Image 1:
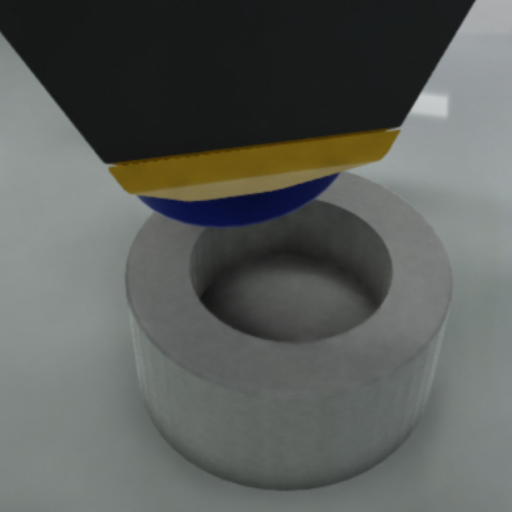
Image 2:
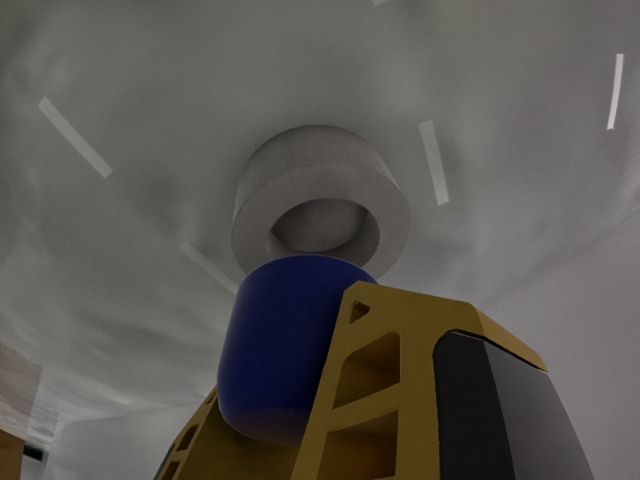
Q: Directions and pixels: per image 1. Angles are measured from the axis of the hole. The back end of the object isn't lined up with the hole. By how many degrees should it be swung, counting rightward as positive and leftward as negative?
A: +8.5°
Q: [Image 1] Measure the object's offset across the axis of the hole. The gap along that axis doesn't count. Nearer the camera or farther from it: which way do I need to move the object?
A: Farther from it.
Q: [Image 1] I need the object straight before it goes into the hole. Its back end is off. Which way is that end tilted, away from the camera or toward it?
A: Toward the camera.
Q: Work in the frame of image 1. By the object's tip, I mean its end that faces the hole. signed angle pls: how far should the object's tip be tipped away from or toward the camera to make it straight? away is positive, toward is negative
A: -3.3°
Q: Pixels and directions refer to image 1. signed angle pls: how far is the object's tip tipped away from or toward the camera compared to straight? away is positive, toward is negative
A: +3.3°
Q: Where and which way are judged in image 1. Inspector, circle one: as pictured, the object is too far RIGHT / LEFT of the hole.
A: Left
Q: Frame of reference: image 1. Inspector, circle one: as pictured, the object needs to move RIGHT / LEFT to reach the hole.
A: Right
